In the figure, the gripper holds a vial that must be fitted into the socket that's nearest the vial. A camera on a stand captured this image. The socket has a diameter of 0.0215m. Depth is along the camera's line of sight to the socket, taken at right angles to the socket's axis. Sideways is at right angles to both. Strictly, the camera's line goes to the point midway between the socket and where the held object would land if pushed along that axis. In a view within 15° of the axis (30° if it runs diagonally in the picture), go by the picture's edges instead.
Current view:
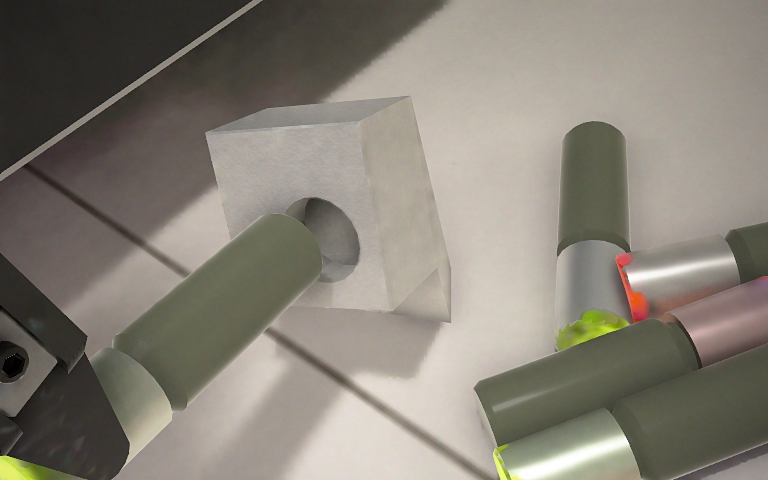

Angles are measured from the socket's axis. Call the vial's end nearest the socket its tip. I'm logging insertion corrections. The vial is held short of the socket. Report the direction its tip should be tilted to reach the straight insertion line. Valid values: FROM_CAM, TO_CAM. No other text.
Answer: FROM_CAM
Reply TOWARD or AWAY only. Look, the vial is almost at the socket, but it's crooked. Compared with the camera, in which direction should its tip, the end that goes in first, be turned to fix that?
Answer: AWAY
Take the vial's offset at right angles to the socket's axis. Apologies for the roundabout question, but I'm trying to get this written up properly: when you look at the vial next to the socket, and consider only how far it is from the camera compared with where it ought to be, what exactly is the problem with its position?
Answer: It's too far from the camera
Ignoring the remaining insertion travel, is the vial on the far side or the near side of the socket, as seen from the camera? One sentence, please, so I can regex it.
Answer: It is on the far side.
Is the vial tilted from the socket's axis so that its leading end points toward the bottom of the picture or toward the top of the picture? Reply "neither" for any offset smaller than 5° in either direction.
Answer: up
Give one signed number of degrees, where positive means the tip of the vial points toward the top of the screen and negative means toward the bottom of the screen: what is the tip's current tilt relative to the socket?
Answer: 6.4
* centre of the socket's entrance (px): (319, 240)
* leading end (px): (292, 245)
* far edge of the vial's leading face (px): (272, 257)
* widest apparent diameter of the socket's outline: 91 px
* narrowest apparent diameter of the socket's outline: 71 px
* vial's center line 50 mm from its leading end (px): (137, 384)
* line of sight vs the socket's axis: 38.4°
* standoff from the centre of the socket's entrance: 0.0035 m
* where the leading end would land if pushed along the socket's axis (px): (300, 239)
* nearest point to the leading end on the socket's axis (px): (311, 246)
